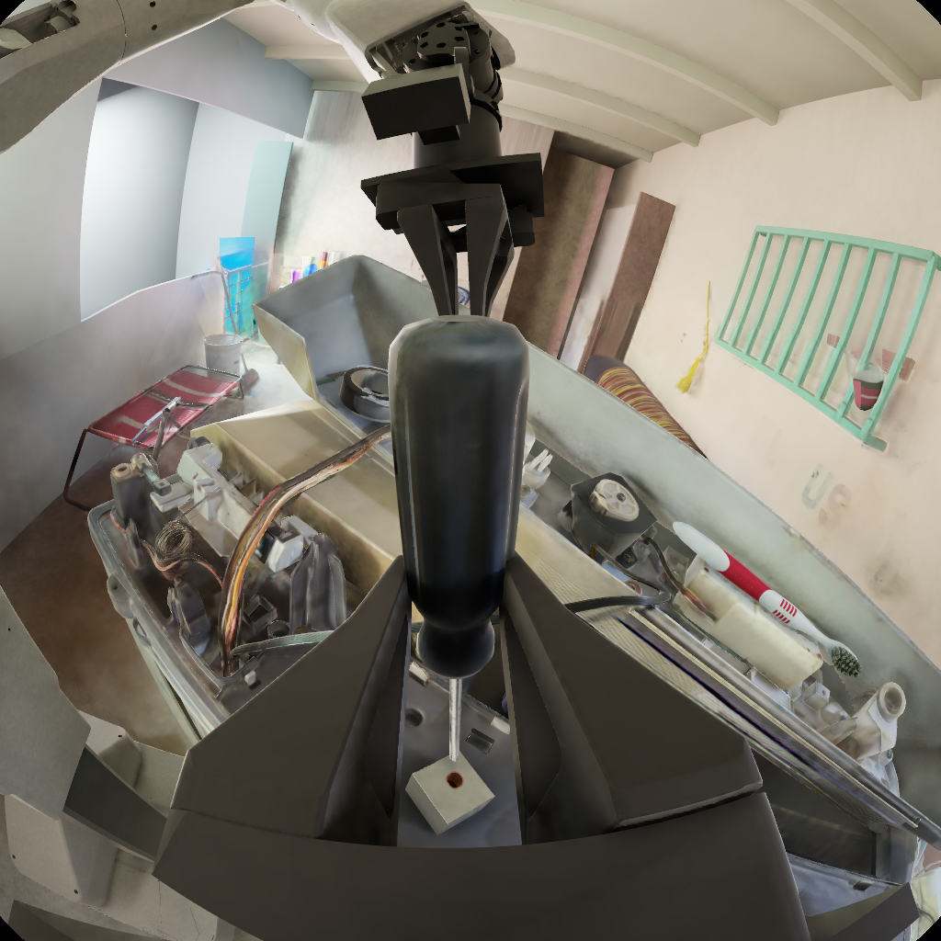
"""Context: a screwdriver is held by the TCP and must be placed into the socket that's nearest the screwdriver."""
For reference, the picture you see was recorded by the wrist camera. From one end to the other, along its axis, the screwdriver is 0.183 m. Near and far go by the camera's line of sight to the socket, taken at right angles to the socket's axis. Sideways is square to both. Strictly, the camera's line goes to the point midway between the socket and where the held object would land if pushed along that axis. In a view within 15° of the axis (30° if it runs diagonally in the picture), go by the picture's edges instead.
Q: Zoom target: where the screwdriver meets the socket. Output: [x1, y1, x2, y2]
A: [430, 710, 530, 810]
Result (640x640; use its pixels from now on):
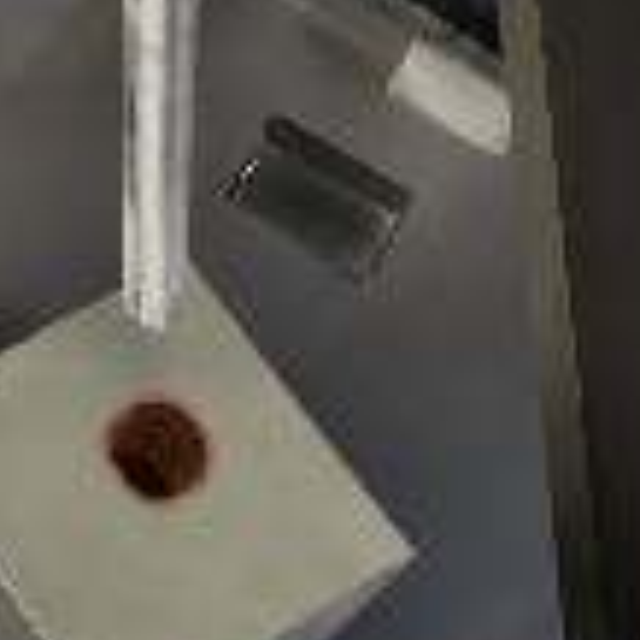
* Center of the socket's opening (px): (157,449)
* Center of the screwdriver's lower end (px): (153,329)
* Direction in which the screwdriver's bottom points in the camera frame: [-0.02, 0.86, 0.50]
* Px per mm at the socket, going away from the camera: 12.8
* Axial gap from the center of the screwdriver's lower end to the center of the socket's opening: 0.7 mm
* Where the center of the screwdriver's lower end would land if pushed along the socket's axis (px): (151,333)
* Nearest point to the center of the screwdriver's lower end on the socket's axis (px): (160,446)
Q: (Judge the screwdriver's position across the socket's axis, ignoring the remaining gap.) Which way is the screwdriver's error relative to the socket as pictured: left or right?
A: Left
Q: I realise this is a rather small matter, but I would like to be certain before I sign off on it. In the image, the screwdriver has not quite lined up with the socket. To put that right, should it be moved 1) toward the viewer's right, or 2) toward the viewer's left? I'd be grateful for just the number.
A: 1
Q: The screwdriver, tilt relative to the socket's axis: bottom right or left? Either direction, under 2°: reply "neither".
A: Right
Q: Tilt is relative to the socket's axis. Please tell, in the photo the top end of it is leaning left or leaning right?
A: left
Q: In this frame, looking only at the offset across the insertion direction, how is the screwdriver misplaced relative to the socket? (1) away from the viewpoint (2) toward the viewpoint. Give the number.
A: 1
